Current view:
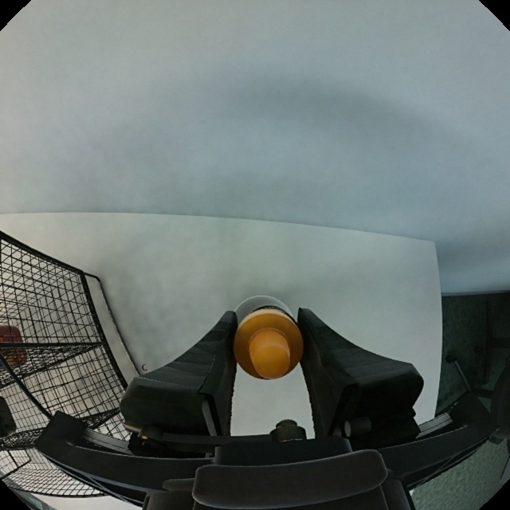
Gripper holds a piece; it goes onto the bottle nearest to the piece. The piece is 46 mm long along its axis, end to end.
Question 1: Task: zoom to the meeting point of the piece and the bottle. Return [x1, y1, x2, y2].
[190, 290, 320, 420]
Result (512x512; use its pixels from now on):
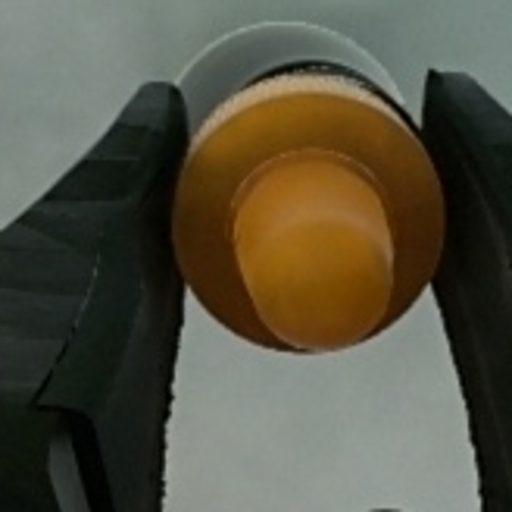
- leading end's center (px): [303, 196]
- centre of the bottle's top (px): [342, 170]
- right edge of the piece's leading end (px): [426, 194]
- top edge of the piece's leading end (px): [303, 74]
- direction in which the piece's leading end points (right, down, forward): [0.01, 0.17, 0.98]
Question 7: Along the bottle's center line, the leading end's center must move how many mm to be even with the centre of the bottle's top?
Unclear when looking along the axis: roughly 3 to 17 mm. A look from the side would settle it.
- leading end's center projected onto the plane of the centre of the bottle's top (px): [290, 187]
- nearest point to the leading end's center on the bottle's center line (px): [360, 177]
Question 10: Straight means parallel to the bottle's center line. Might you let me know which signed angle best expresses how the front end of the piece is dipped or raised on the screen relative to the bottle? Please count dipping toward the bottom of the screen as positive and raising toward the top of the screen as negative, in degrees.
-5.2°
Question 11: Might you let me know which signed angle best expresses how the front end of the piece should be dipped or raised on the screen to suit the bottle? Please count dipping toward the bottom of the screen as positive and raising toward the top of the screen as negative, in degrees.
+5.2°
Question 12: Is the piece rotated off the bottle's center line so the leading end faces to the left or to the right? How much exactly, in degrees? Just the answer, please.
right, 5.3°
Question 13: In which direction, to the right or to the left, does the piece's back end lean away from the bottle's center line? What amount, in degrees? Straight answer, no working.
left, 5.3°
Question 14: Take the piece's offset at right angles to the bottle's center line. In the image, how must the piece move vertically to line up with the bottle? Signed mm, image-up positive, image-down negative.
+2 mm
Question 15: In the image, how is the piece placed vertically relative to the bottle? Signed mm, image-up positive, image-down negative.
-2 mm
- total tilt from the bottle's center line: 7.4°
